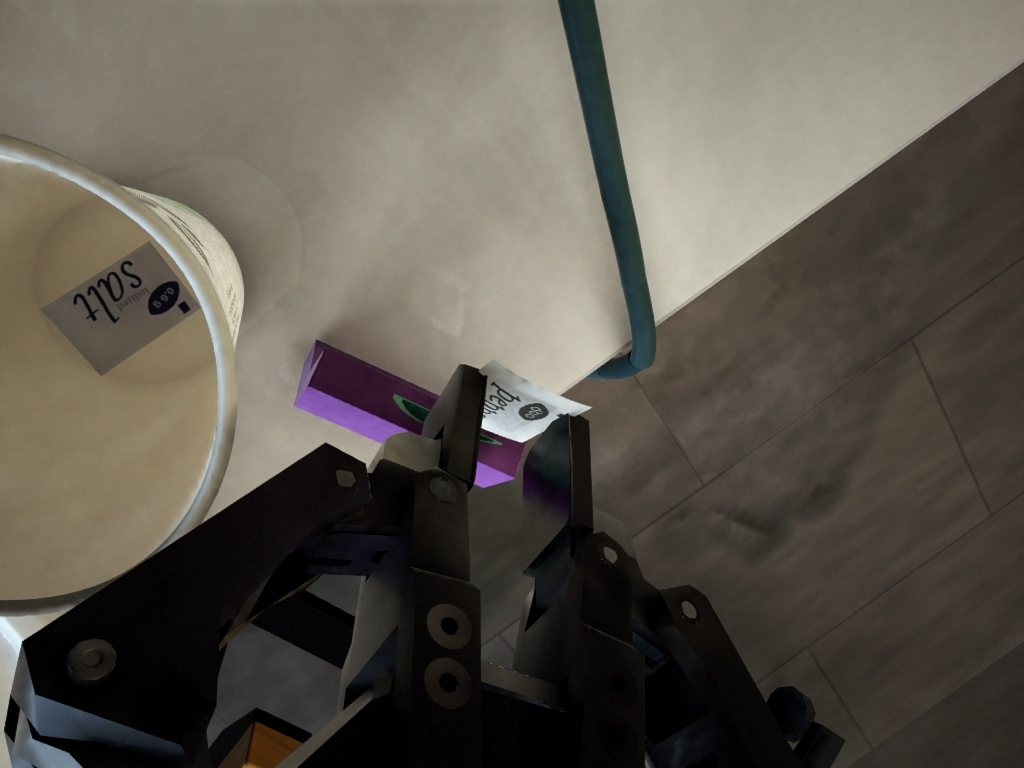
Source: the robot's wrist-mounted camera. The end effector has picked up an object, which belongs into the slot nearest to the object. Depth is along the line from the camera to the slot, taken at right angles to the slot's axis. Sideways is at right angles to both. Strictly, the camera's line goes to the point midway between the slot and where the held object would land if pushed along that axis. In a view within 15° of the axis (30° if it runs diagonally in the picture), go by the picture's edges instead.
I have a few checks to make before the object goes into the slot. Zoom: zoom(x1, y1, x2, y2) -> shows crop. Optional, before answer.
zoom(330, 310, 570, 550)
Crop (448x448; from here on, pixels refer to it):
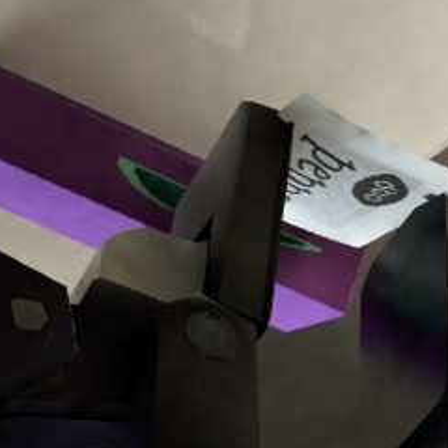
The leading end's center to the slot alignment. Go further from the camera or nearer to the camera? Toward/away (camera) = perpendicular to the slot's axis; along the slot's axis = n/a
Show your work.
Leading end at (279, 215), slot at (218, 216)
Gap along the axis ≈ 2.6 mm
Pushed straight in, it lands at (272, 218)
Its miss has a component of 47.6 px further from the camera
Scale that way ≈ 6.27 px/mm
Offset = 47.6 / 6.27 = 7.6 mm
Final answer: nearer
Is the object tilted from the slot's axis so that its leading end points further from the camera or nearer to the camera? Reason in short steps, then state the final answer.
If it were straight, the object would be seen about 24° from end-on
It's seen about 27° from end-on
Its tail end leans 27 - 24 = 3° further from the camera, so its leading end points nearer to the camera
Final answer: nearer
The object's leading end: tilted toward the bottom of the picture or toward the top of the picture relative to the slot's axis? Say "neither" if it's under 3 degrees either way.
neither
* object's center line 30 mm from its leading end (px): (369, 159)
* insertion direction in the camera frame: [-0.41, 0.23, 0.88]
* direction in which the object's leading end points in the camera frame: [-0.42, 0.29, 0.86]
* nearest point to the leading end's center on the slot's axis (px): (224, 213)
